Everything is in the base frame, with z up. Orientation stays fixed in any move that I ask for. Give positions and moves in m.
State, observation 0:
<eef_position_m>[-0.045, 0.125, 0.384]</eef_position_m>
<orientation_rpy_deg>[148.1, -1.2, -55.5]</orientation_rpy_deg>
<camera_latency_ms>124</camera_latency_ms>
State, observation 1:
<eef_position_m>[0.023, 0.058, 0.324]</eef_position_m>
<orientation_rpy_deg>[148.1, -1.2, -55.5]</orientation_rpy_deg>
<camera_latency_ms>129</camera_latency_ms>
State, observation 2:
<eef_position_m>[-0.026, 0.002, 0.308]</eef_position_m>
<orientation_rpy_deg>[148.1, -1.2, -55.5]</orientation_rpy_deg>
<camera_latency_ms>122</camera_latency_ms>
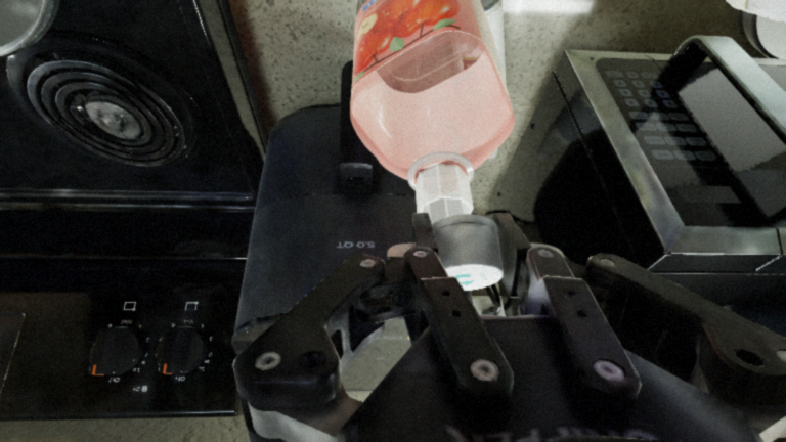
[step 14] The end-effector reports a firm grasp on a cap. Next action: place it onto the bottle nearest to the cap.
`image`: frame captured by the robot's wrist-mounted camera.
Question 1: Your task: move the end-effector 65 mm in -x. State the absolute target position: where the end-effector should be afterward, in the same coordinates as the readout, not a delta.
[-0.091, 0.002, 0.308]
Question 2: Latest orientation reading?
[148.1, -1.2, -55.5]
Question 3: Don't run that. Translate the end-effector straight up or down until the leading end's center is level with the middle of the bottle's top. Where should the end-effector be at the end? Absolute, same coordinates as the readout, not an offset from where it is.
[-0.026, 0.002, 0.298]
